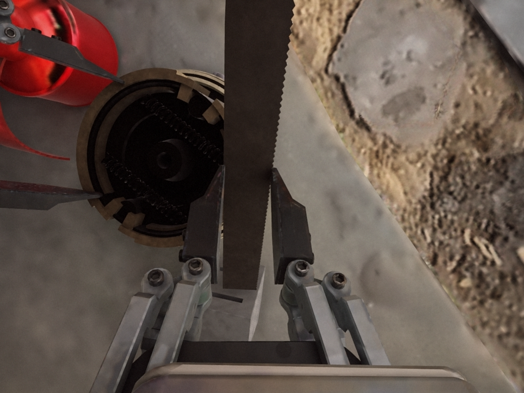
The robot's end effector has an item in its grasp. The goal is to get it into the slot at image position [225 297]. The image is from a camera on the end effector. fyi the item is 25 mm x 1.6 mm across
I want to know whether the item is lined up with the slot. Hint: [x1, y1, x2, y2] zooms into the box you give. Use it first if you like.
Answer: [140, 160, 330, 350]
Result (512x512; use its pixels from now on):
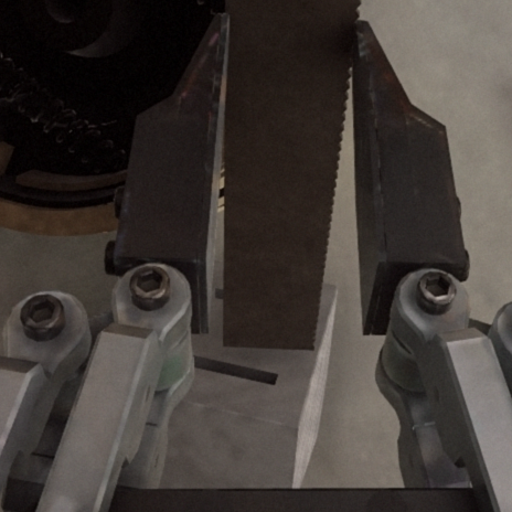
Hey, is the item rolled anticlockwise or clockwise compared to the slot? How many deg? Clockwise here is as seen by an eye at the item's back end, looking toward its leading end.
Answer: anticlockwise, 13°
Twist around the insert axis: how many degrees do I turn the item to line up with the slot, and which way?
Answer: 13°, clockwise
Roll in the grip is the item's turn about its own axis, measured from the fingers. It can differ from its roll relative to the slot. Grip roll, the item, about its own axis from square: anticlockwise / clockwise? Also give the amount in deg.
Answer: clockwise, 1°
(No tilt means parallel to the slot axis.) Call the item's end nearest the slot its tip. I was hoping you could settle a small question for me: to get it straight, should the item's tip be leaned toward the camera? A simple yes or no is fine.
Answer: Yes
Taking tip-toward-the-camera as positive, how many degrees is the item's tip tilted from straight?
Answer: -10 degrees
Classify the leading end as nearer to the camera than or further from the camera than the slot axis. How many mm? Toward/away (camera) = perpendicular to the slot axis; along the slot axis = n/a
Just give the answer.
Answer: nearer, 2.9 mm
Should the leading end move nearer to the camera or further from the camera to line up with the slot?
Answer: further
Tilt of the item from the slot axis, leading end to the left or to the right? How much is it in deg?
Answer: 0°
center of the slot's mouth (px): (229, 369)
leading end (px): (268, 346)
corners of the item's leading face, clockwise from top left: (223, 341), (314, 345), (314, 350), (222, 346)
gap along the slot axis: 13.3 mm
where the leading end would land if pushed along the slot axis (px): (266, 378)
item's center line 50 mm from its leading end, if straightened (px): (278, 204)
